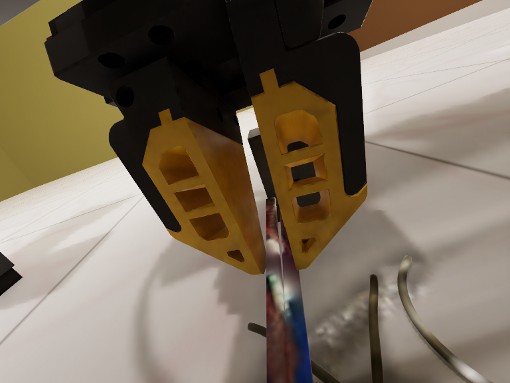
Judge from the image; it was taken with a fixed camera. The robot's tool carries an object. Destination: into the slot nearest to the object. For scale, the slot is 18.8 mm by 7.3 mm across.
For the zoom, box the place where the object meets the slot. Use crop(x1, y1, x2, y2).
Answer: crop(210, 150, 320, 260)
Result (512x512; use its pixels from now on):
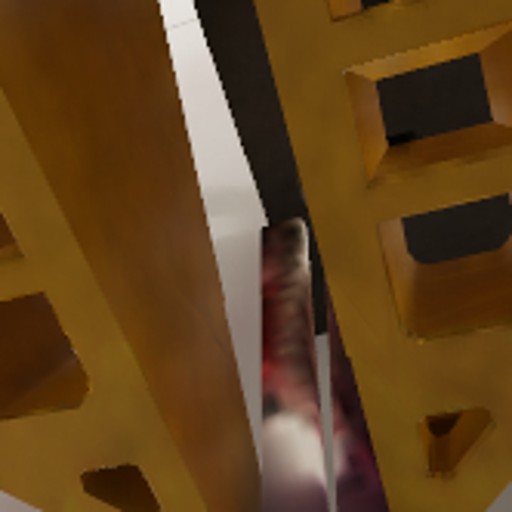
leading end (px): (314, 222)
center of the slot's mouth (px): (362, 169)
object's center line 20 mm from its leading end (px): (320, 318)
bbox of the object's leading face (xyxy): [258, 199, 370, 245]
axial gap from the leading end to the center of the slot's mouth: 11.2 mm
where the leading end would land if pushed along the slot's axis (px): (307, 187)

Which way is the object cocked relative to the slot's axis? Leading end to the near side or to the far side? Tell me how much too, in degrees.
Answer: 5° to the near side

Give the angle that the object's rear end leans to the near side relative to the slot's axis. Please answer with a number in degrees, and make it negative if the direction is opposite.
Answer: -5

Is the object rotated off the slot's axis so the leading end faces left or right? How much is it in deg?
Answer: 4° right
